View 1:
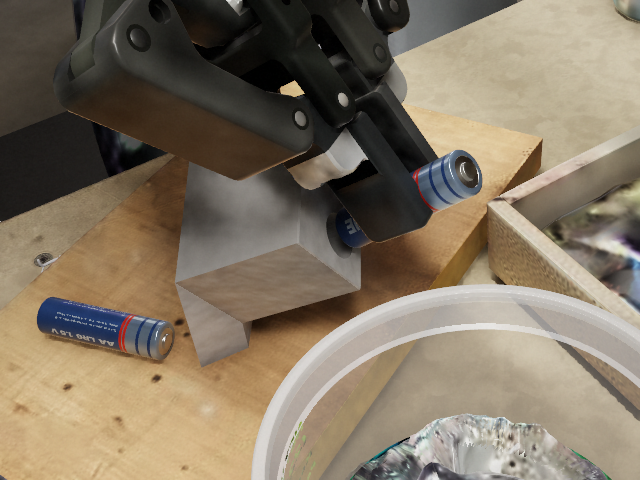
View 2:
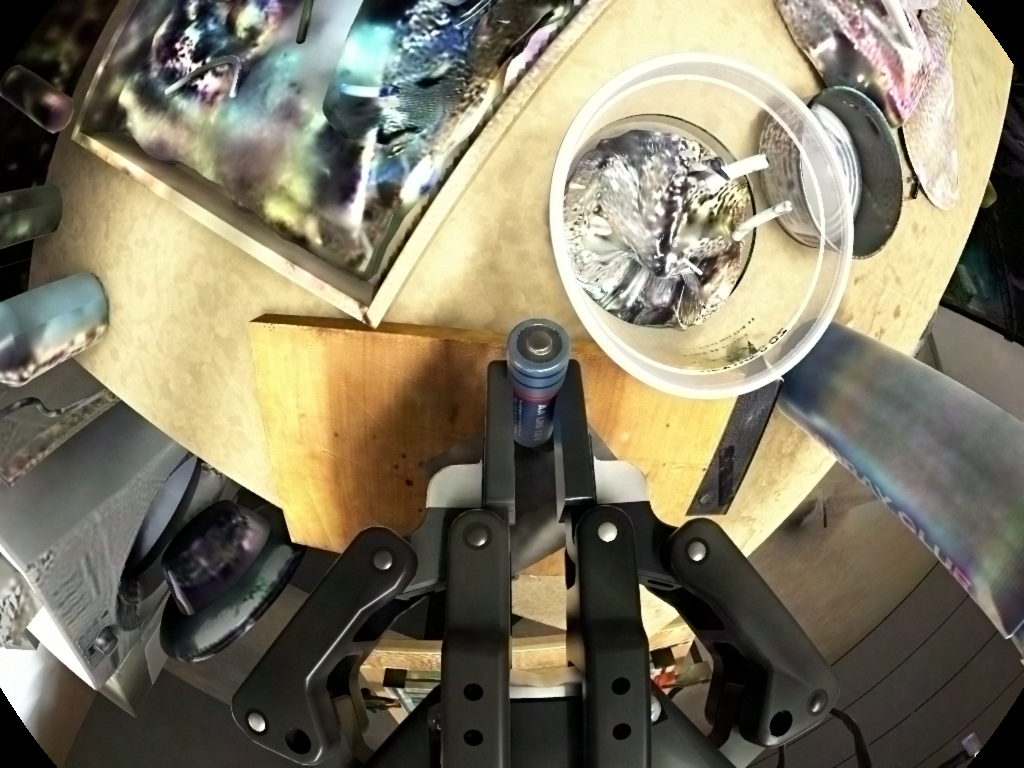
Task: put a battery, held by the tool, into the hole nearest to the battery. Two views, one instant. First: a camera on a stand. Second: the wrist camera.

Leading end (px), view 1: (350,227)
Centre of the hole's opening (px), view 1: (339,235)
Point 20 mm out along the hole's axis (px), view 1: (395,217)
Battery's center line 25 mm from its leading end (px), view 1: (406,201)
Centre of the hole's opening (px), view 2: (546,431)
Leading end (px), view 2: (531,427)
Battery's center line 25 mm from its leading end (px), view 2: (534,393)
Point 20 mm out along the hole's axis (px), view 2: (535,394)
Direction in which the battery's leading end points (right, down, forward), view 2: [0.01, 0.46, 0.89]
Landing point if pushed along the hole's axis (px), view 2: (532,431)
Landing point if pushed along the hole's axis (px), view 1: (344,229)
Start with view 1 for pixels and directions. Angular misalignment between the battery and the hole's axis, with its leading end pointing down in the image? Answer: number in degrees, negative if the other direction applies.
+6
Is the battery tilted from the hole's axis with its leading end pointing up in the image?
No
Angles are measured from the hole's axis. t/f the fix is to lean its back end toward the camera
false
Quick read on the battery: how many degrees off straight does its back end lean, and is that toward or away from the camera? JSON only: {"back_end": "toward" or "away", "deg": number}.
{"back_end": "toward", "deg": 16}
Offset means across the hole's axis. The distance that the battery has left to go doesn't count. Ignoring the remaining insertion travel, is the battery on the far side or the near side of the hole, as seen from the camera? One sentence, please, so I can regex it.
It is on the far side.
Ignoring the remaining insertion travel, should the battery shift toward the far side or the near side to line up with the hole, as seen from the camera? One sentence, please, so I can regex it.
It should shift toward the near side.
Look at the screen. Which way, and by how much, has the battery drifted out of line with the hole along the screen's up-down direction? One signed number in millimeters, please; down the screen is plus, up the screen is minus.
-1 mm
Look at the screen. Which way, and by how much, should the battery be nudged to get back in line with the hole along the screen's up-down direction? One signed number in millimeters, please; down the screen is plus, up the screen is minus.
+1 mm
